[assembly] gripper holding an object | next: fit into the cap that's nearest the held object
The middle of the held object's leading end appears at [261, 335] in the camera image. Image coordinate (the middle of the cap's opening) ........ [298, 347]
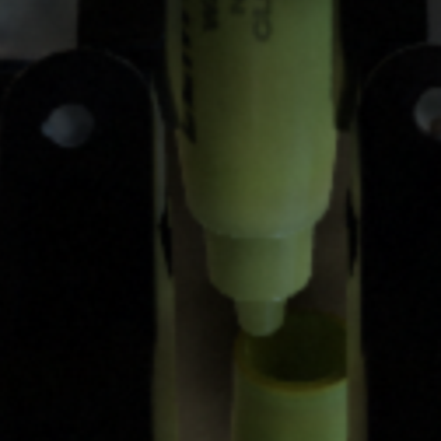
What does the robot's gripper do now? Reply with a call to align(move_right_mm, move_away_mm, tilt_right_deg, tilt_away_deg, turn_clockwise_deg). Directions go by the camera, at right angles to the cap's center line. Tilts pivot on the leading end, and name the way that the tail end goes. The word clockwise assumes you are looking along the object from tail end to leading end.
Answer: align(4.5, 0.2, -1, -1, 0)
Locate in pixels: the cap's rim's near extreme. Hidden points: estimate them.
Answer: [300, 382]
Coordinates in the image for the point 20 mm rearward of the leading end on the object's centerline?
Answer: [258, 193]
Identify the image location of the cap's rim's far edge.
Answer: [297, 314]
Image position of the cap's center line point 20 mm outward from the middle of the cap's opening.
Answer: [296, 208]
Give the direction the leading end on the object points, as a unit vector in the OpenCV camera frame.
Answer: [0.01, 0.84, 0.55]
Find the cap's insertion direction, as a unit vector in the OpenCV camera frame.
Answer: [0.02, 0.83, 0.56]
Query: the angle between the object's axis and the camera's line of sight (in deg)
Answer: 52
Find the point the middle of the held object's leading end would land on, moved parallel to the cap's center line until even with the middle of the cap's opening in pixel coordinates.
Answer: [261, 348]
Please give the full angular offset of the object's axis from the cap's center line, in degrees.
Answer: 1
